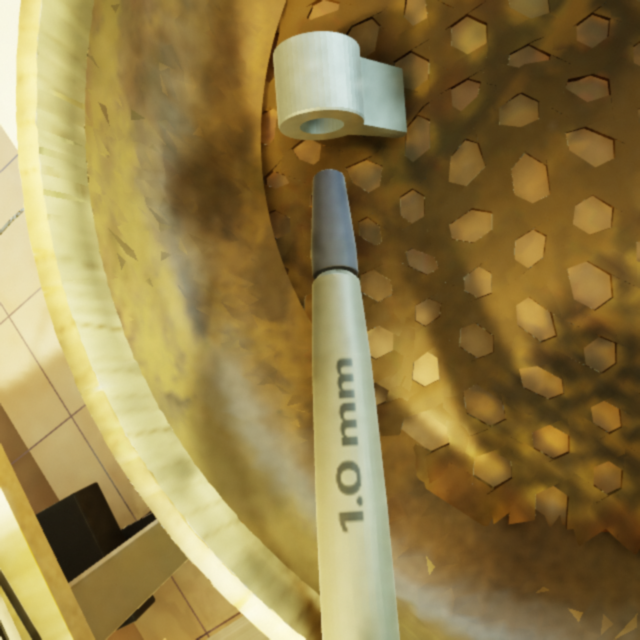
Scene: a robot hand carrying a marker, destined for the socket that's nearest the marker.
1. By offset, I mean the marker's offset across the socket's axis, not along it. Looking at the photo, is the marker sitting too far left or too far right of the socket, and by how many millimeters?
Too far right, 0.6 mm
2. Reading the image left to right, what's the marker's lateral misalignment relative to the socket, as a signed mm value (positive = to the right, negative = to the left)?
+0.6 mm
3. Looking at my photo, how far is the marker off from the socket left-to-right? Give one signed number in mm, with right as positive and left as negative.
+0.6 mm
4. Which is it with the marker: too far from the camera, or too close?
Too close to the camera, 2.4 mm.
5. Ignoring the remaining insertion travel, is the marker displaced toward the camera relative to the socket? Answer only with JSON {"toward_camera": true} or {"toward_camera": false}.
{"toward_camera": true}
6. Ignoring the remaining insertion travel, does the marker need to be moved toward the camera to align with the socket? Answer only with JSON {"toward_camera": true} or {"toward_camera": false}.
{"toward_camera": false}
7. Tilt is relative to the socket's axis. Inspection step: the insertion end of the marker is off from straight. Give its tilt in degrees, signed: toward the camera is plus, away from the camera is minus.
-21°
